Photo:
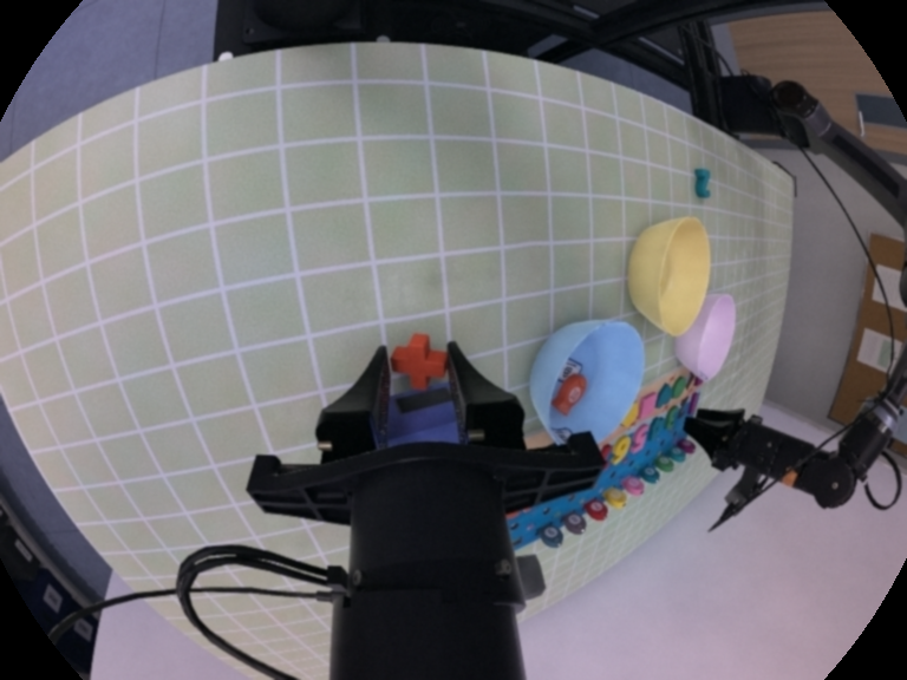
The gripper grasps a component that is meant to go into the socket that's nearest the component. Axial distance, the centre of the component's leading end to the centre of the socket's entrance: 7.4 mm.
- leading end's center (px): (421, 383)
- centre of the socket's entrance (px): (424, 399)
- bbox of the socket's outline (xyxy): [395, 386, 453, 413]
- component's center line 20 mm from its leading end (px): (419, 357)
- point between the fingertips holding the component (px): (417, 359)
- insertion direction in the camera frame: [-0.07, 0.83, 0.56]
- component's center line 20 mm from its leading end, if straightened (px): (421, 357)
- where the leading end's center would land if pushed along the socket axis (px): (421, 392)

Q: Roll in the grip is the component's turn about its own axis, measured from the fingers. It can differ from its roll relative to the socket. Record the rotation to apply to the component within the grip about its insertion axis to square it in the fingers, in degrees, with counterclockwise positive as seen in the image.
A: +17°

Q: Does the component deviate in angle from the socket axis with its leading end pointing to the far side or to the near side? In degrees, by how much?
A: 1° to the far side

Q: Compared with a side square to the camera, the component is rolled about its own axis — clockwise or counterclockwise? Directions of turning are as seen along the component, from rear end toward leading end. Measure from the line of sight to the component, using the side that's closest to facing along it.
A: clockwise

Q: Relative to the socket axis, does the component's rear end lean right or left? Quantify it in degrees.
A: 4° left

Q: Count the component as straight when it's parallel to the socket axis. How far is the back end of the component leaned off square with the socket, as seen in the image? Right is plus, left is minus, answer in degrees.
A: -4°

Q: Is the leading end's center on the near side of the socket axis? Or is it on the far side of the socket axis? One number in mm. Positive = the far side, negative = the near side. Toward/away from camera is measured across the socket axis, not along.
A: +6.7

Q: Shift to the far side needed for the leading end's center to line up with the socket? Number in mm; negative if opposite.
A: -6.7

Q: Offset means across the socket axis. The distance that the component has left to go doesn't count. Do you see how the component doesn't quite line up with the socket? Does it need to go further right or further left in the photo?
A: It needs to go further right.

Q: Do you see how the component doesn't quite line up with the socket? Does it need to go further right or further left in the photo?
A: It needs to go further right.

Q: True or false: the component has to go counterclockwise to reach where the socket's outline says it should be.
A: True.

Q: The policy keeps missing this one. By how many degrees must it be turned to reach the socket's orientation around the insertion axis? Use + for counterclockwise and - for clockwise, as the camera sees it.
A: 35°
